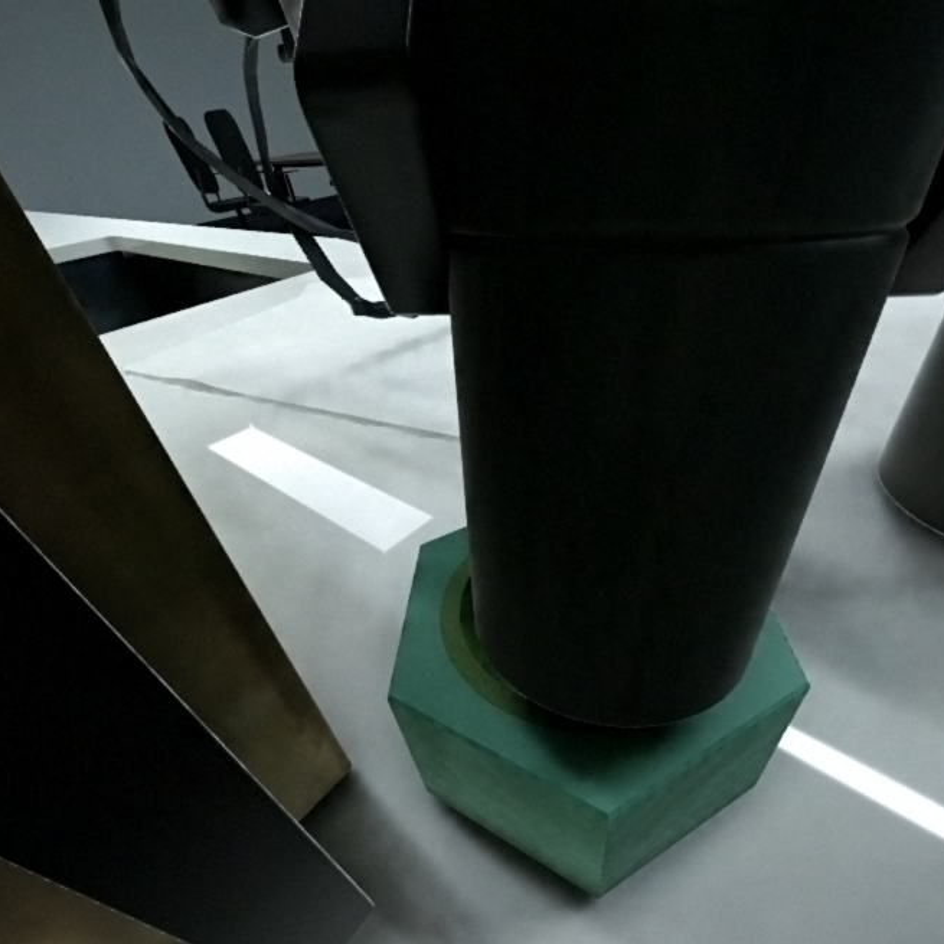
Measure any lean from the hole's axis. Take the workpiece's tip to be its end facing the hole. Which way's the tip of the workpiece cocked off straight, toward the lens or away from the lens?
Toward
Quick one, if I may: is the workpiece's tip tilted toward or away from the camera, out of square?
Toward
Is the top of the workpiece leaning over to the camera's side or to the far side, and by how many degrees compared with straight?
To the far side, 7 degrees.
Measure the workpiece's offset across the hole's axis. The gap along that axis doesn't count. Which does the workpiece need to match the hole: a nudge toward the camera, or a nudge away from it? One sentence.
It needs a nudge away from the camera.
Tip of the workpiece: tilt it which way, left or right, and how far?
3° to the right
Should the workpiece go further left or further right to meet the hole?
left
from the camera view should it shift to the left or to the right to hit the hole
to the left
